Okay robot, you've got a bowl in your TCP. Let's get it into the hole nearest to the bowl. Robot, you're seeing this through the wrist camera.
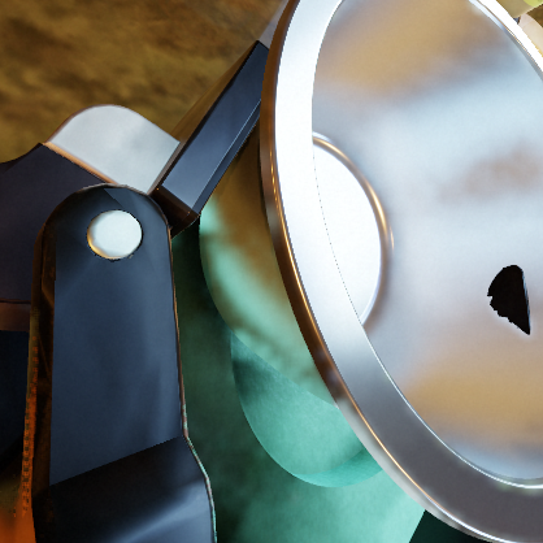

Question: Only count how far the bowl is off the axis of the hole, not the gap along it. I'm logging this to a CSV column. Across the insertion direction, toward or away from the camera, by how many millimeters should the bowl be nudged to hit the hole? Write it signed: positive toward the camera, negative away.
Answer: -10.8

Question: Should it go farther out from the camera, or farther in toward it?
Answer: Farther out from the camera, 10.8 mm.
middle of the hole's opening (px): (349, 323)
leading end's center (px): (306, 237)
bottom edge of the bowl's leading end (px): (321, 361)
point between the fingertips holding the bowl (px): (390, 165)

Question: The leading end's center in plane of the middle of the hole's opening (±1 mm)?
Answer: yes
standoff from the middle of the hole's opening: 0.4 mm
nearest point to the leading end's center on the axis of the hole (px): (350, 323)
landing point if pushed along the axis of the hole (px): (305, 237)
